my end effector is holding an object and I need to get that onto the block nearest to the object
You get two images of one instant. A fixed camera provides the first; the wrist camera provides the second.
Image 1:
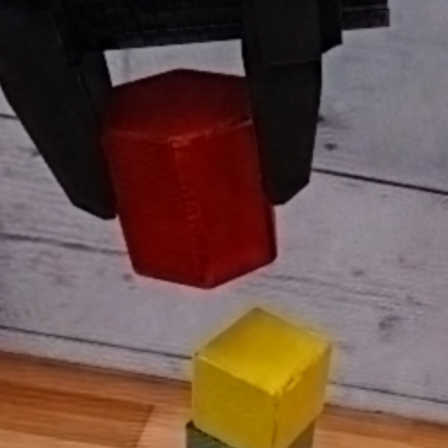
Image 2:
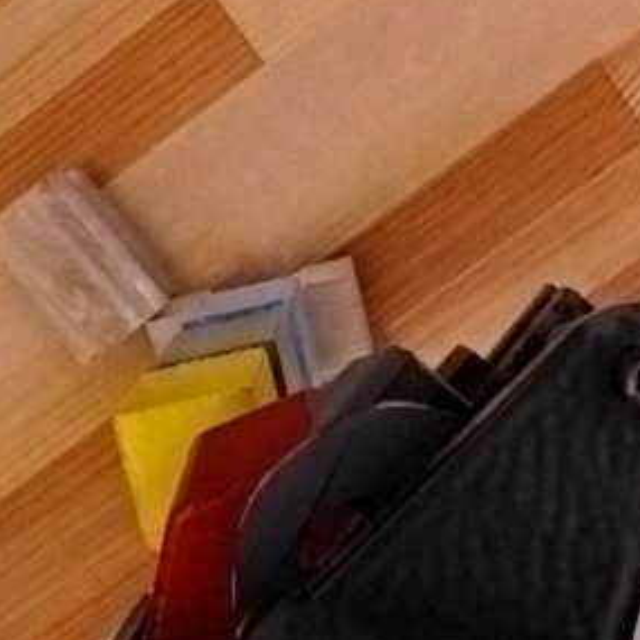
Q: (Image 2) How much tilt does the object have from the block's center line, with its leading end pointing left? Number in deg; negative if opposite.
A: 3.3
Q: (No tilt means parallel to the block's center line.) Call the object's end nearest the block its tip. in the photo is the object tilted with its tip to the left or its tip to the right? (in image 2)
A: left
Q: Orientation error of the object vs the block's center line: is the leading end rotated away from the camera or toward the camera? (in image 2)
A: away
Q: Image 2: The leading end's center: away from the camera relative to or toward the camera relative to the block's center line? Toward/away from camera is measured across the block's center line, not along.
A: toward
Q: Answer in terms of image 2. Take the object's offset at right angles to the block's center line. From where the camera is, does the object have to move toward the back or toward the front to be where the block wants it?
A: back
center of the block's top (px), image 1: [265, 346]
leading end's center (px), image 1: [207, 245]
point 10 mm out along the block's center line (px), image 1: [267, 318]
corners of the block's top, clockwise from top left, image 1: [192, 352], [254, 303], [333, 340], [277, 395]
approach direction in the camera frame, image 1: [-0.15, 0.75, 0.64]
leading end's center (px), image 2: [294, 508]
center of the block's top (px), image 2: [197, 473]
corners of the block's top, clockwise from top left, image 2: [108, 418], [248, 388], [283, 526], [146, 556]
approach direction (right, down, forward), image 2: [-0.02, -0.16, 0.99]
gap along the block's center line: 23.8 mm
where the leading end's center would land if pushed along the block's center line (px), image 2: [303, 453]
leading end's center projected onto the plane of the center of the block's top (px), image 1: [205, 315]
